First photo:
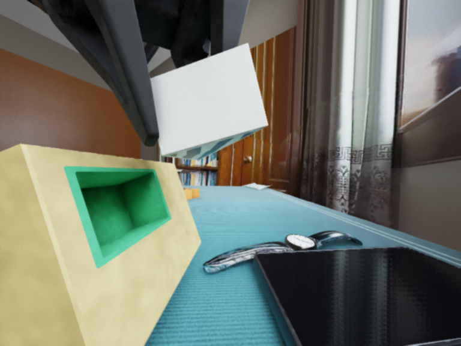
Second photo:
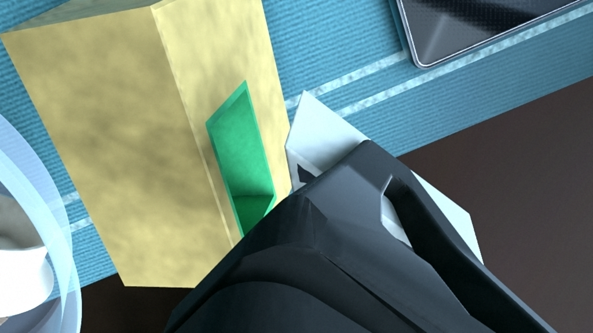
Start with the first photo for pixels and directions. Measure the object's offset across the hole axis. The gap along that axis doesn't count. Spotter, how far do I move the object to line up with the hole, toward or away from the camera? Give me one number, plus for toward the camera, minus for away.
+14 mm
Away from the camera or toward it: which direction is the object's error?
Away from the camera.
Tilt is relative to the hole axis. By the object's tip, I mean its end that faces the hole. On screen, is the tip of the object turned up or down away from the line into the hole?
up
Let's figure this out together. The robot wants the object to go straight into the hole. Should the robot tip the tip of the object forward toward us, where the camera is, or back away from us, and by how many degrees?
Forward toward us, 4.4 degrees.
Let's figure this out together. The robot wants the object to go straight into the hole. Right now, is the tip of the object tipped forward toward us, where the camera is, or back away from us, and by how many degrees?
Back away from us, 4.4 degrees.
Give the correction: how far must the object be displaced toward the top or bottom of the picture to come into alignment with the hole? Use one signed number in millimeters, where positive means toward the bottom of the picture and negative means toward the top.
+24 mm
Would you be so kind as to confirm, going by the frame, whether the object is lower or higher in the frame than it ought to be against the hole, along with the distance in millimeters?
Higher, 24 mm
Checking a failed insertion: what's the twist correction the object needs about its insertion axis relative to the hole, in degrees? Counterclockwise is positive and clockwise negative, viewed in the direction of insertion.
-1.7°
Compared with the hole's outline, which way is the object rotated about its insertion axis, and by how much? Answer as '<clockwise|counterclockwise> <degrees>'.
counterclockwise 1.7
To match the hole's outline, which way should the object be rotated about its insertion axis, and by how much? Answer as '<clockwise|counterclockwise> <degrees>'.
clockwise 1.7
